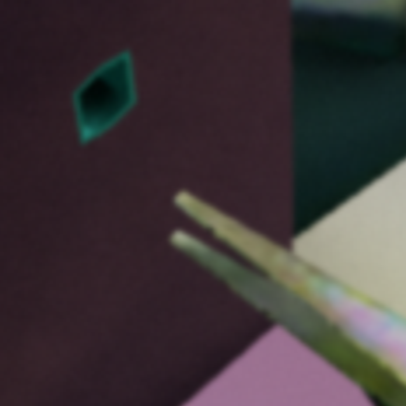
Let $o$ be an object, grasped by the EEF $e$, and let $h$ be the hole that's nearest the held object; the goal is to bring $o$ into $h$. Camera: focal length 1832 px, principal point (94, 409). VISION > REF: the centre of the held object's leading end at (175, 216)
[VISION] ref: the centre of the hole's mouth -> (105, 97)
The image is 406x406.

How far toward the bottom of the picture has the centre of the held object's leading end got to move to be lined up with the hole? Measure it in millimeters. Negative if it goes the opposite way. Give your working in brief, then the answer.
Leading end at (175, 216), hole at (105, 97)
Gap along the axis ≈ 12.4 mm
Pushed straight in, it lands at (91, 149)
Its miss has a component of 49.5 px toward the bottom of the picture
Scale that way ≈ 9.93 px/mm
Offset = 49.5 / 9.93 = 5.0 mm
So: -5.0
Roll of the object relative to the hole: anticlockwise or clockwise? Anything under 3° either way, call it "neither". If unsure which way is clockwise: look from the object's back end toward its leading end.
Clockwise
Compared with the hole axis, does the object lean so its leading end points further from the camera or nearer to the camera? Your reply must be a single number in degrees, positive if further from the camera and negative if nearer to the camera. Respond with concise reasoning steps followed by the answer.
Leading end at (175, 216)
20 mm back along its center line: (334, 321)
If it were straight, that would be at (322, 331)
The difference has a component of 3.9 px further from the camera
At about 3.85 px/mm, that's 3.9 / 3.85 = 1.0 mm
Its back end leans asin(1.0 / 20) = 3° that way, so its leading end points nearer to the camera
So: -3
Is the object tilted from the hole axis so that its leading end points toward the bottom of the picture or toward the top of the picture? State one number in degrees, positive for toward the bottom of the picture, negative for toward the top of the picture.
4
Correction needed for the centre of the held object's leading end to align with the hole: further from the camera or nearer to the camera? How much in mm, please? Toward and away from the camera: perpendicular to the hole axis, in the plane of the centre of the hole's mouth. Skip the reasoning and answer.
3.9 mm nearer
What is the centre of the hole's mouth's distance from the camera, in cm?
18.7 cm
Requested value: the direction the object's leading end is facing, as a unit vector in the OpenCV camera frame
[-0.74, -0.54, 0.39]
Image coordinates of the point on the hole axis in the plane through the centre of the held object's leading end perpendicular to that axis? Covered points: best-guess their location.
(192, 164)
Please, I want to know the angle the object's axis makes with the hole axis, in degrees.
5
